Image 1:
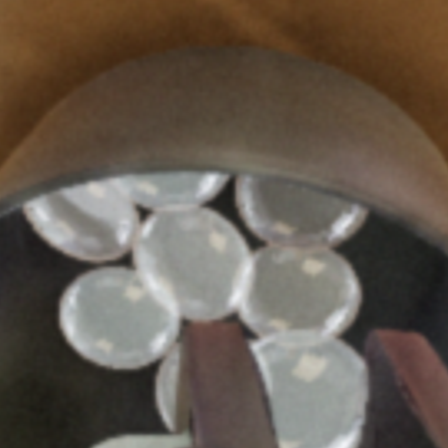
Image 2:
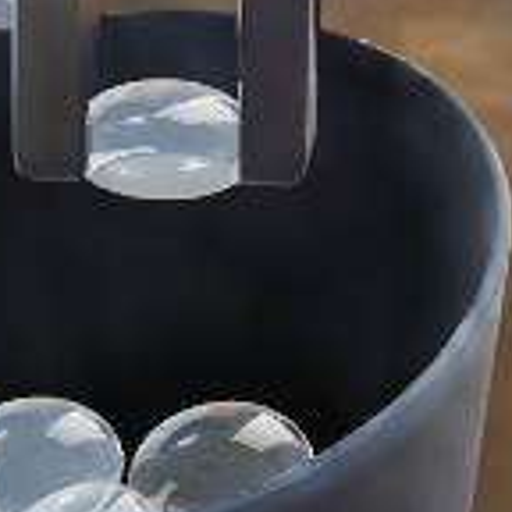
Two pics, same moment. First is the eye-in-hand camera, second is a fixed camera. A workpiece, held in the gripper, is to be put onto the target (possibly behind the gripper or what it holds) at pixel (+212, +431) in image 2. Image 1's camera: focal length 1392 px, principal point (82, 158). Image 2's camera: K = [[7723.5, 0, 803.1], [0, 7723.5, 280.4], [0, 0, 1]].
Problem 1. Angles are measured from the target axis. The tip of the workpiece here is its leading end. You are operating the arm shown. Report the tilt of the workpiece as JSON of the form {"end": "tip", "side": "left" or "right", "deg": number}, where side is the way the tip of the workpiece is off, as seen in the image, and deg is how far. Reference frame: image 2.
{"end": "tip", "side": "left", "deg": 11}
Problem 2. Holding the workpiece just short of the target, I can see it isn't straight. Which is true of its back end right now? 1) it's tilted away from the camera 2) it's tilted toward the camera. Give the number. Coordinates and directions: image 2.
1
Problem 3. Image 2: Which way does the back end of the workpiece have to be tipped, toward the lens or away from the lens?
Toward the lens
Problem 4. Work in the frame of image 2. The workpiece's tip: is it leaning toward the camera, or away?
toward
